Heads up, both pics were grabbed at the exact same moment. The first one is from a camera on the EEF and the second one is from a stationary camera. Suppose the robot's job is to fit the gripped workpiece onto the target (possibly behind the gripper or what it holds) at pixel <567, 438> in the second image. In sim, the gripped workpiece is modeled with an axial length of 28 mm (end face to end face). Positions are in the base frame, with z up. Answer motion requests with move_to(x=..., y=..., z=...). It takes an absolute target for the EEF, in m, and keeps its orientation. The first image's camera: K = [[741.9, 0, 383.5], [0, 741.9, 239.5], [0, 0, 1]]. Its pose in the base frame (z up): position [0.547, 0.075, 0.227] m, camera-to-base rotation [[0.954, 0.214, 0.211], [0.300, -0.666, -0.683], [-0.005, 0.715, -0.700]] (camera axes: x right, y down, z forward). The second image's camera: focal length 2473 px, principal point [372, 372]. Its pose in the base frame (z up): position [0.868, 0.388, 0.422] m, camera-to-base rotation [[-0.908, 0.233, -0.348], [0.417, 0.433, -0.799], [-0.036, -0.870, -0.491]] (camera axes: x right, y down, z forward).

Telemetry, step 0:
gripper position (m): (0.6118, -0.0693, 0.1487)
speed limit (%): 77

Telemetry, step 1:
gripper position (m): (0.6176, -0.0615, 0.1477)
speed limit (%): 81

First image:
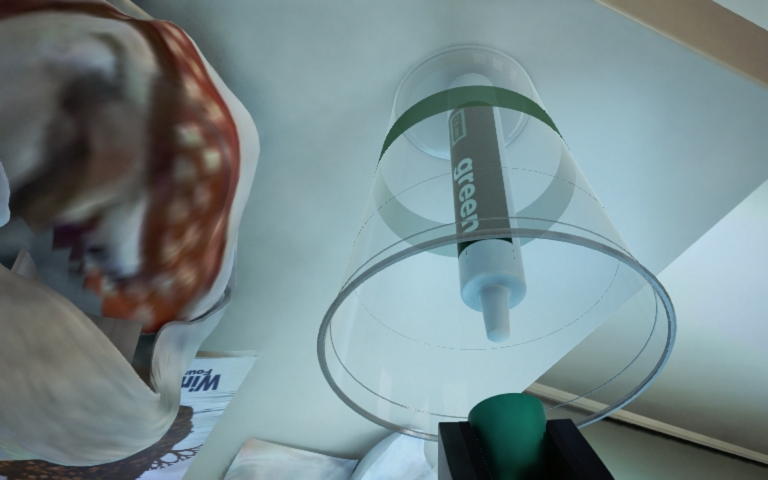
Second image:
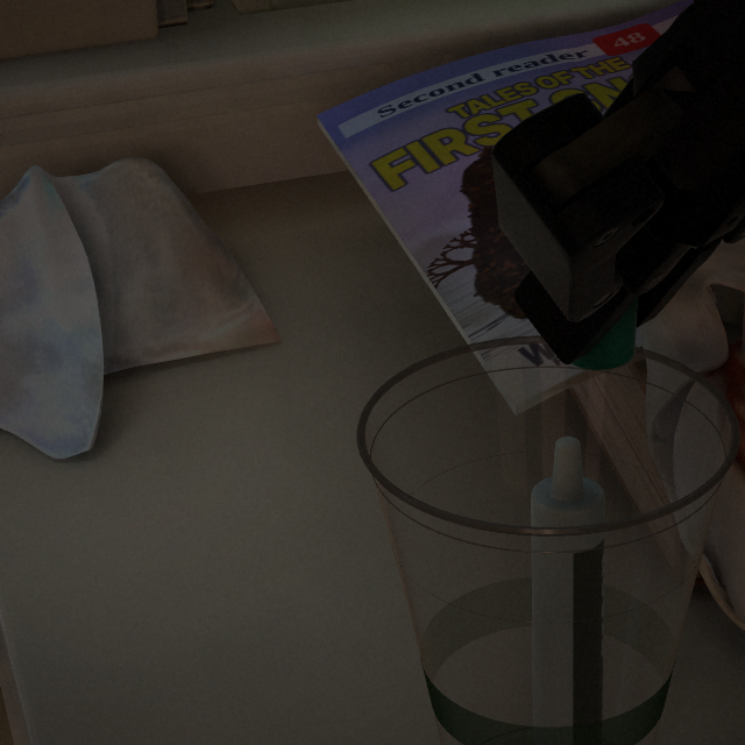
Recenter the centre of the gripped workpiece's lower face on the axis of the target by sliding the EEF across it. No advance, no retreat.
move_to(x=0.6220, y=-0.0683, z=0.1477)

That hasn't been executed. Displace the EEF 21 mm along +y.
move_to(x=0.6176, y=-0.0405, z=0.1477)
